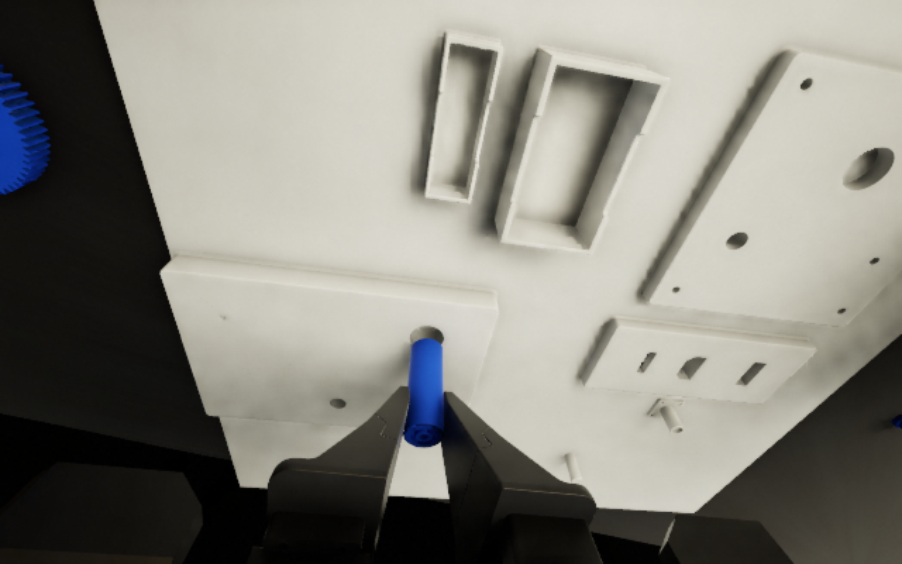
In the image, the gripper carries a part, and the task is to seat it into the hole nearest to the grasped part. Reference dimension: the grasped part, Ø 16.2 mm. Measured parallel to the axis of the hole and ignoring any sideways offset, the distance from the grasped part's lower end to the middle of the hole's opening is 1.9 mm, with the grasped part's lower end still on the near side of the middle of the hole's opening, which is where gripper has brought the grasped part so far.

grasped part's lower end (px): (426, 349)
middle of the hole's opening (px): (426, 338)
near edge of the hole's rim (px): (427, 326)
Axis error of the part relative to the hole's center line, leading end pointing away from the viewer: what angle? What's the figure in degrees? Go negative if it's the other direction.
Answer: 1
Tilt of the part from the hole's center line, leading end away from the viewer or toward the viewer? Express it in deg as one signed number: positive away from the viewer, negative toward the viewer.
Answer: 1
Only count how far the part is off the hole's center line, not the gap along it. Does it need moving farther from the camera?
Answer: No.
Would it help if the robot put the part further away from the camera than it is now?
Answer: No
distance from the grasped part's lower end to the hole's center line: 5.7 mm
